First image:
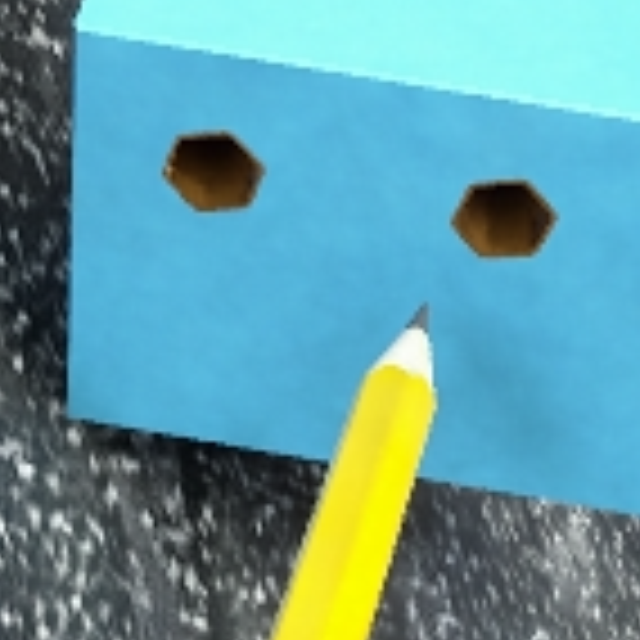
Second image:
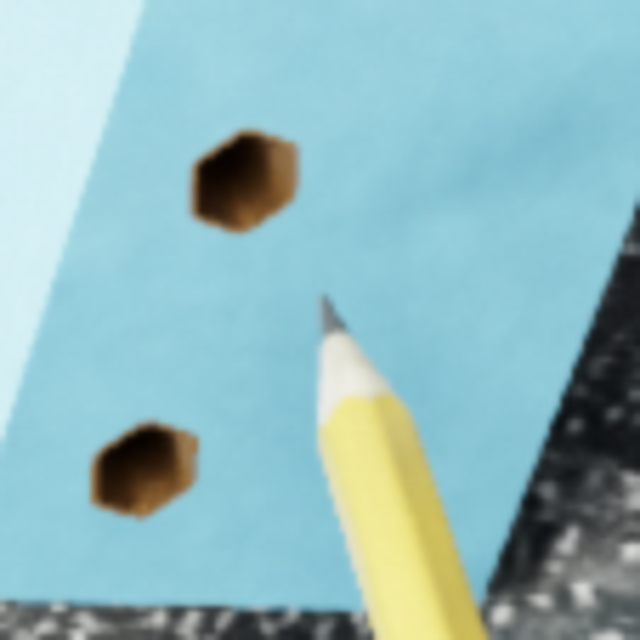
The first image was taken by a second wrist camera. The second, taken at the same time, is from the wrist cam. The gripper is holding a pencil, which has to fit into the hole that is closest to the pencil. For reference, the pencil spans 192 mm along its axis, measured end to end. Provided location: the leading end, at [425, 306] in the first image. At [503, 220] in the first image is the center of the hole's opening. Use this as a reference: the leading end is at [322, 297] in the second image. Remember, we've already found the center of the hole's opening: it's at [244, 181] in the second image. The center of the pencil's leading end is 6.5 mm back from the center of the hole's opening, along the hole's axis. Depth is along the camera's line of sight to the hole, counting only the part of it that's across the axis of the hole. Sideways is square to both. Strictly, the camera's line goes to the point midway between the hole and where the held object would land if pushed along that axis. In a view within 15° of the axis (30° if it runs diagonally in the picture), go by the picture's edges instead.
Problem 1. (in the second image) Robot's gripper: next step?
Swing the pencil's tail end 9 degrees to the right, pivoting on its leading end. Shift the pencil 0.6 mm to the left and 8.3 mm toward the viewer. Then push it straight in.
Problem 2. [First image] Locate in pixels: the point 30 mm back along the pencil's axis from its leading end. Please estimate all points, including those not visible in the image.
[361, 504]
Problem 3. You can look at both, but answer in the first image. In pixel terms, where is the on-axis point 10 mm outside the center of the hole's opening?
[495, 290]
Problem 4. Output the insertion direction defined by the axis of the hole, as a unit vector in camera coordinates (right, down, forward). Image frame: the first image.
[0.17, -0.73, 0.66]
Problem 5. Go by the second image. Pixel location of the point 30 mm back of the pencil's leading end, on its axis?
[411, 576]
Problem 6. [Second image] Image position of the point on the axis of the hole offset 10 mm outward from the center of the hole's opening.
[288, 255]
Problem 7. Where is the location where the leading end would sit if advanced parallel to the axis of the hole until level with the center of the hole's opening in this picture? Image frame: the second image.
[293, 248]
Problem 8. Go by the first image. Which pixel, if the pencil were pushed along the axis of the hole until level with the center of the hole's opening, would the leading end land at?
[432, 261]
